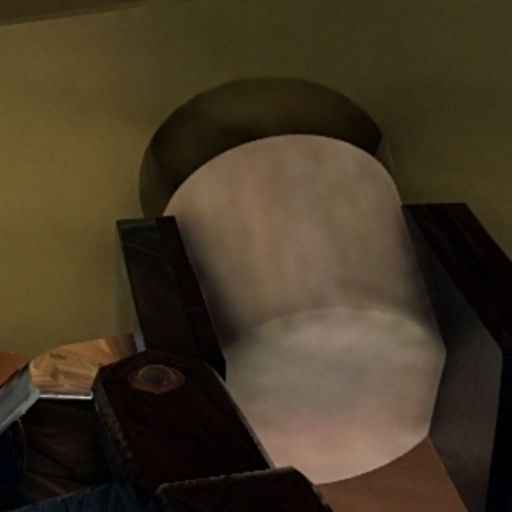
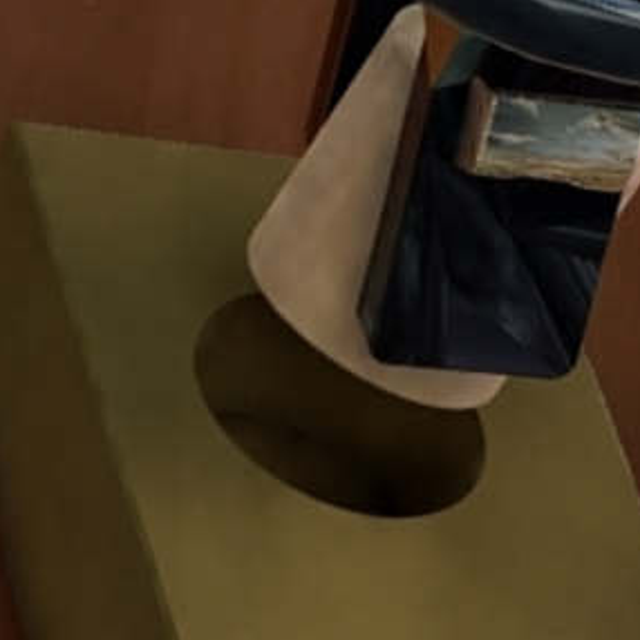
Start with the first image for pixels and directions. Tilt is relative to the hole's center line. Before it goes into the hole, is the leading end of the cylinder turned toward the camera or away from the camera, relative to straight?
toward
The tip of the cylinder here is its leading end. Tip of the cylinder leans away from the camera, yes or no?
No
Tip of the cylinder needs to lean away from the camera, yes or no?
Yes
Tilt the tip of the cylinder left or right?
Right
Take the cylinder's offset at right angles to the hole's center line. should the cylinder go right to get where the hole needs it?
no
